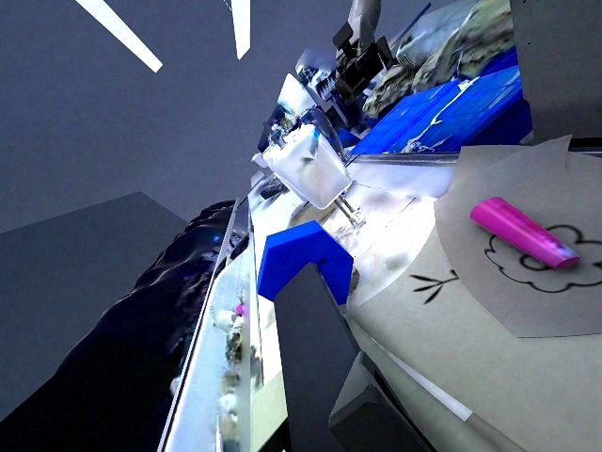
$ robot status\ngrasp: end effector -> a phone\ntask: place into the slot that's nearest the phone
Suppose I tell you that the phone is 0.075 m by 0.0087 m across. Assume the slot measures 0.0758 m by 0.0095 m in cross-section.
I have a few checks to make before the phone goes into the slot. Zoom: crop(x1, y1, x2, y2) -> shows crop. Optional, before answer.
crop(100, 92, 460, 452)
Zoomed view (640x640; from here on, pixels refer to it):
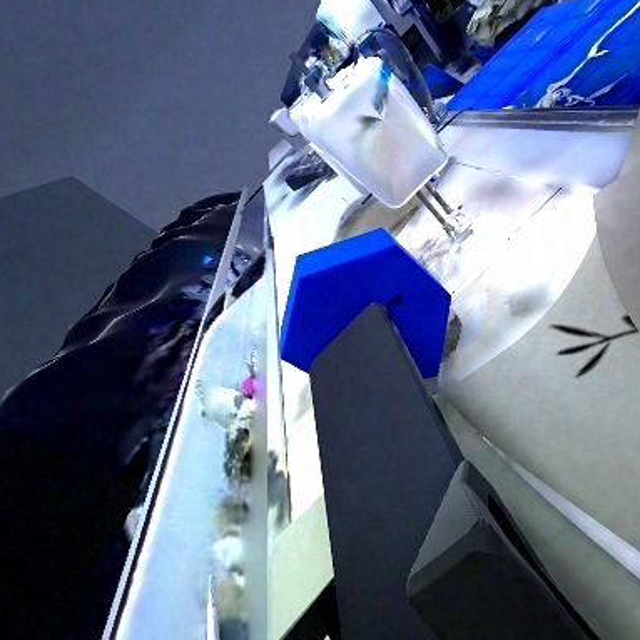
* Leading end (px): (344, 333)
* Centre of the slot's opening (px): (368, 327)
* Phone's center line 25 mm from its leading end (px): (351, 358)
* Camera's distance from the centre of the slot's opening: 26.9 cm
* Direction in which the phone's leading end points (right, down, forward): [-0.23, -0.40, 0.89]
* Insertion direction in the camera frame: [-0.22, -0.38, 0.90]
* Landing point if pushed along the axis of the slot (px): (339, 318)

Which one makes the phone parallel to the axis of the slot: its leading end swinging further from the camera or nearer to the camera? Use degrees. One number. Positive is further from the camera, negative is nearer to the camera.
1

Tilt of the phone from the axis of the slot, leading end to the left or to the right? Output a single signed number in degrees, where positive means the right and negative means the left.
0

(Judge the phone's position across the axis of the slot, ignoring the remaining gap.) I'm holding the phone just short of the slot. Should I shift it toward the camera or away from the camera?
I should shift it away from the camera.
